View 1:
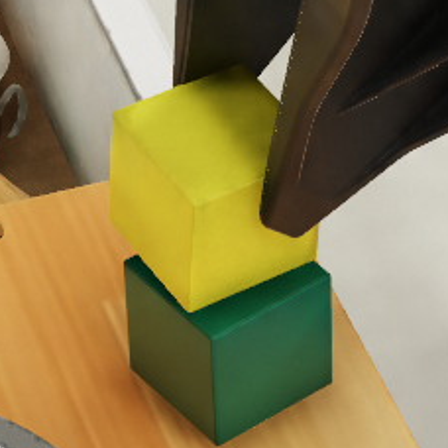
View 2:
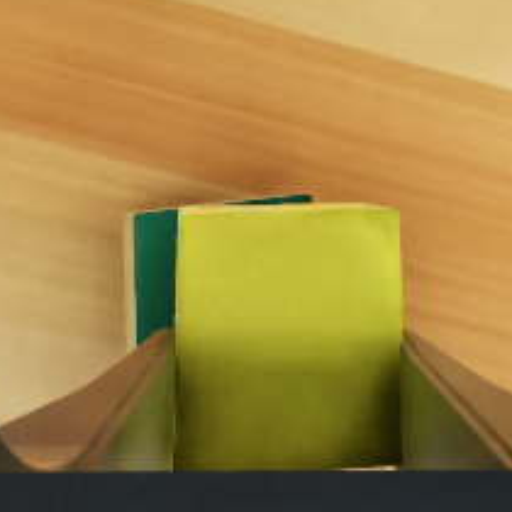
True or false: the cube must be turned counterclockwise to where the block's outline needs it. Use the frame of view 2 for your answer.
True

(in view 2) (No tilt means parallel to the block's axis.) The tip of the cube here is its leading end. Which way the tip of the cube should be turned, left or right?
It should be turned to the left.

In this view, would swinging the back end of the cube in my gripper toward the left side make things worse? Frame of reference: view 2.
Yes

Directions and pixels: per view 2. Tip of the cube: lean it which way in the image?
Left

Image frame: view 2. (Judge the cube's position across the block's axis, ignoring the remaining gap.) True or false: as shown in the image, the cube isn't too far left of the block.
True

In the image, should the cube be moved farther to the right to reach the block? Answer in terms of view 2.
No

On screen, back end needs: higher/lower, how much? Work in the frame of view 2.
Higher, 2°

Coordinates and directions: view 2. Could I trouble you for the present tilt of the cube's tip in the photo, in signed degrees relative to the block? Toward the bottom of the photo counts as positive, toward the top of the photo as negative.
-2°

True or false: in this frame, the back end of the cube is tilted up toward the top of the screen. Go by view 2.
False
